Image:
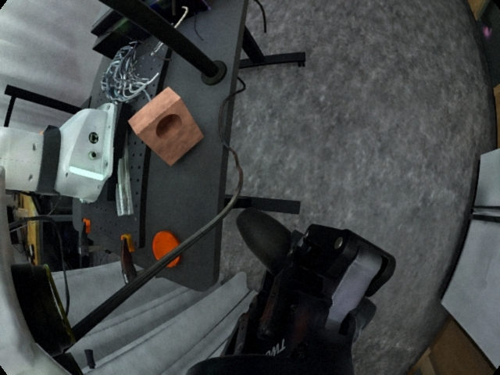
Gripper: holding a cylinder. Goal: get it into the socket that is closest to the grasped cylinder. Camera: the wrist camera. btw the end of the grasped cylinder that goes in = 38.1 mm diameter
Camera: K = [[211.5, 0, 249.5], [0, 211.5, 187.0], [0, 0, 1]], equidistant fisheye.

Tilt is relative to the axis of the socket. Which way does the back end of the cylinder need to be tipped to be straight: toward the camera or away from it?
The back end needs to be tipped away from the camera.

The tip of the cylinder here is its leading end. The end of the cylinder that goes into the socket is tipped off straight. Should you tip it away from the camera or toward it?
toward

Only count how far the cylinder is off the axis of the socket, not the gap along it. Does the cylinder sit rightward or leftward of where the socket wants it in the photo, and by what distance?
Leftward, 3.1 mm
